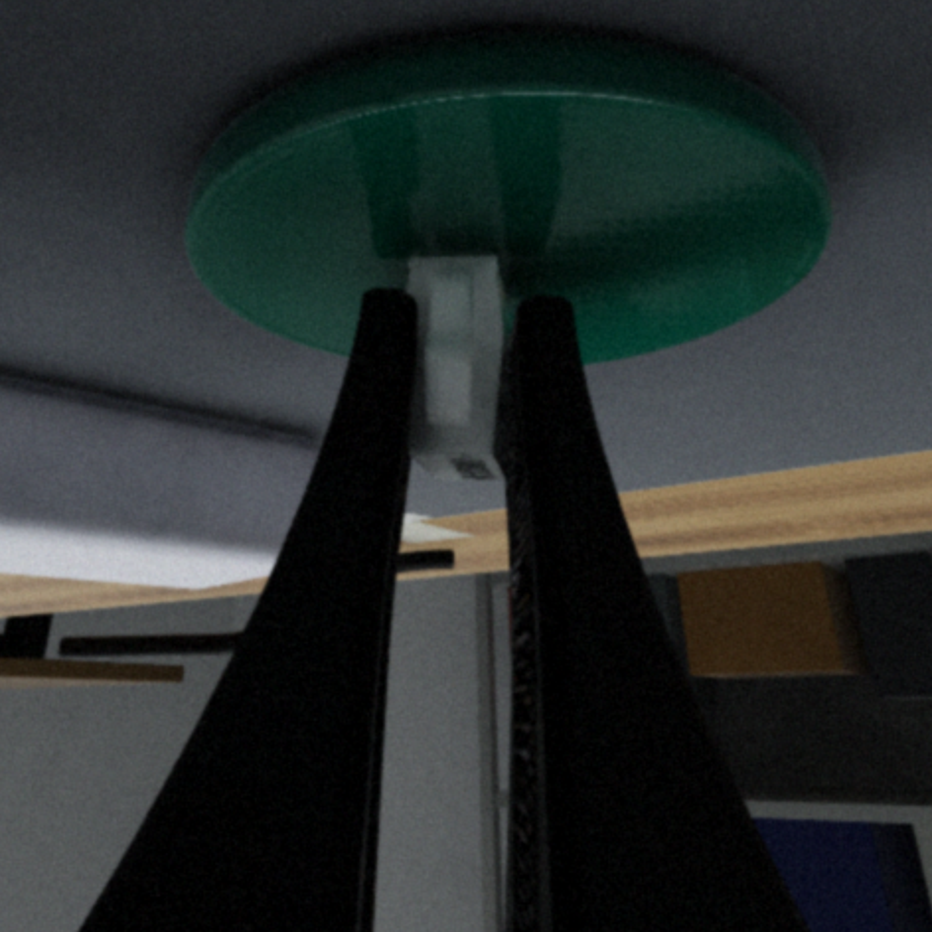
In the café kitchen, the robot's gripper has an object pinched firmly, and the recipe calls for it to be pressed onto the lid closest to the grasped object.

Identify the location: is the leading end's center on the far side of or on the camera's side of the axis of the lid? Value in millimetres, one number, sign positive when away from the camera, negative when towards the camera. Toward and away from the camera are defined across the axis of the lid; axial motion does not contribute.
0.5
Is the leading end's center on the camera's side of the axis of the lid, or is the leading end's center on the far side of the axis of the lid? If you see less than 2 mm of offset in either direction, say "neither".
neither
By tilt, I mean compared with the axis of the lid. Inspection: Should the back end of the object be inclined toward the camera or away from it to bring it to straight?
The back end should be inclined 4.6° toward the camera.
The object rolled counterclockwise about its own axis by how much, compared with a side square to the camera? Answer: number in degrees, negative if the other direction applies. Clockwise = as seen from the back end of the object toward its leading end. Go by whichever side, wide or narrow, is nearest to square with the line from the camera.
6.3
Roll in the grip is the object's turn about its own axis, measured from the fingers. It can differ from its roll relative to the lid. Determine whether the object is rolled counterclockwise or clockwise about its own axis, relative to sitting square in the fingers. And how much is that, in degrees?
8.9° counterclockwise
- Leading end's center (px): (463, 284)
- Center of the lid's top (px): (504, 272)
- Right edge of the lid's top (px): (821, 263)
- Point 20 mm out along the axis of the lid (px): (511, 418)
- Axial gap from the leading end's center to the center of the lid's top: 1.4 mm
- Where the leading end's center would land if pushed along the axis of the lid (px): (462, 274)
